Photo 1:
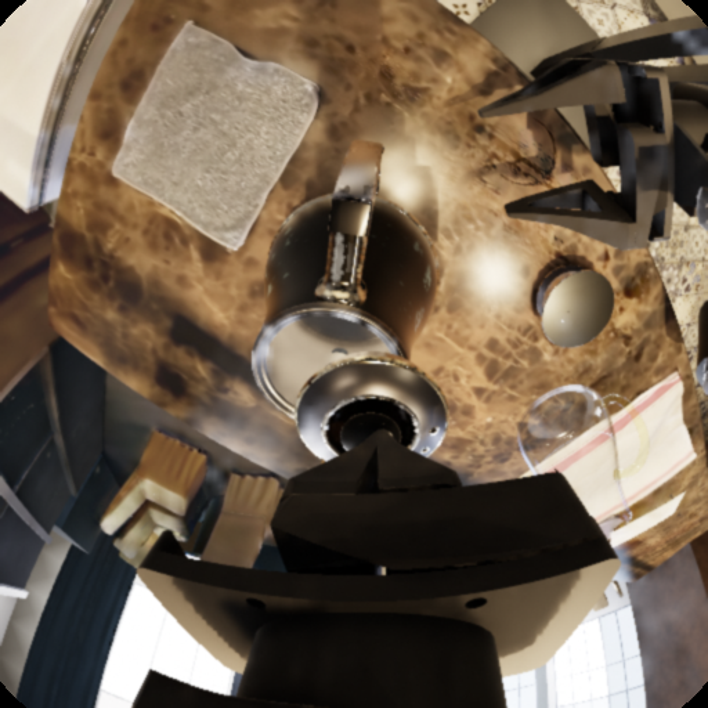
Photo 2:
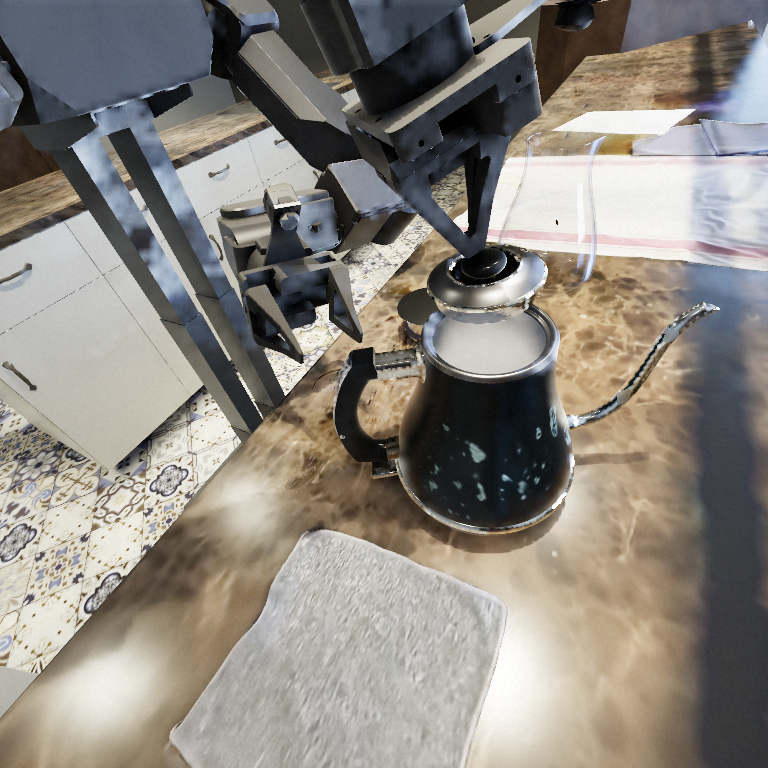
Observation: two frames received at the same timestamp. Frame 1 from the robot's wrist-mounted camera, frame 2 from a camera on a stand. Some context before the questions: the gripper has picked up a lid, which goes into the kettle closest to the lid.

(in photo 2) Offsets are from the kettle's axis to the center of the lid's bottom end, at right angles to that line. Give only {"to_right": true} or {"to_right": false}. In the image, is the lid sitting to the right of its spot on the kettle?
{"to_right": false}

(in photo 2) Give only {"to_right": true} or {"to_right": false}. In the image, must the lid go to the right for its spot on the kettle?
{"to_right": true}

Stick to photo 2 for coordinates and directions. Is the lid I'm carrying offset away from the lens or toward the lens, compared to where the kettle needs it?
It's offset away from the lens.

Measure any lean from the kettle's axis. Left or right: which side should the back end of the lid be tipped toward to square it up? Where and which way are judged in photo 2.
Right

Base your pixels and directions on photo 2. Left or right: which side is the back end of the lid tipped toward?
Left

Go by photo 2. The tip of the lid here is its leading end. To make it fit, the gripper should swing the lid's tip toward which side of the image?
Left
